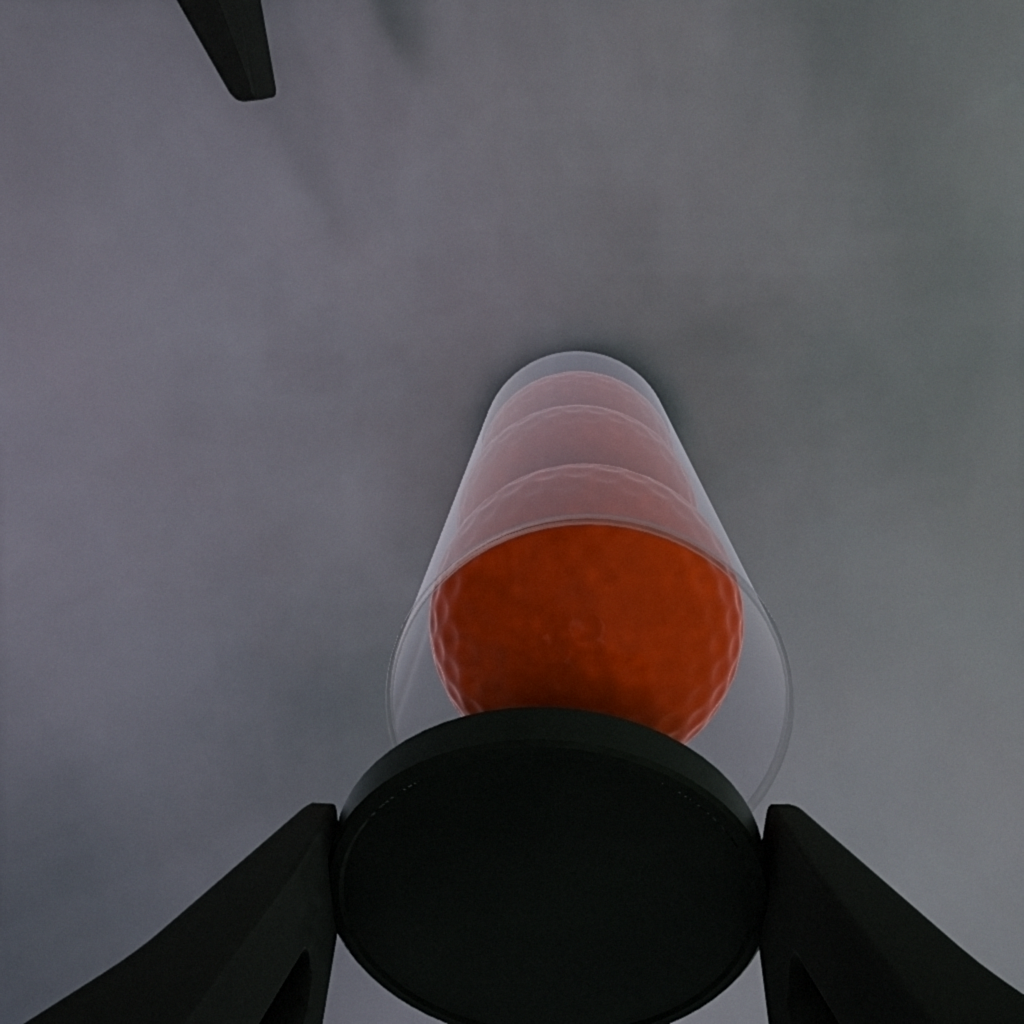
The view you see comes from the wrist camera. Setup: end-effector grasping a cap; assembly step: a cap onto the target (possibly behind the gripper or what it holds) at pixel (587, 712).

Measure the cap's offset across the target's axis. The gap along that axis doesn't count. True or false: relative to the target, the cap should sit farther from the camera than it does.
False
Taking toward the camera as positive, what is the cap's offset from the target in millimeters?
-15.5 mm
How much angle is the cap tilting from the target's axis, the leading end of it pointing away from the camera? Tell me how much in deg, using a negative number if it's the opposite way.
-12.6
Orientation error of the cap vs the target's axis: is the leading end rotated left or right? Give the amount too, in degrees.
Right, 0.7 deg
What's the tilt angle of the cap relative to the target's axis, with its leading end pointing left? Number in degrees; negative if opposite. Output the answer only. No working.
-0.7
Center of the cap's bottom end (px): (546, 872)
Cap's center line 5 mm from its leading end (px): (545, 910)
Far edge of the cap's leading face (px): (549, 1006)
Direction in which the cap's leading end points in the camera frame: [0.06, -0.49, 0.87]
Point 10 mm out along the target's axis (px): (589, 759)
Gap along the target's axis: 7.7 mm
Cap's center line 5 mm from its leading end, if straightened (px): (545, 902)
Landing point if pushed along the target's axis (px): (547, 830)
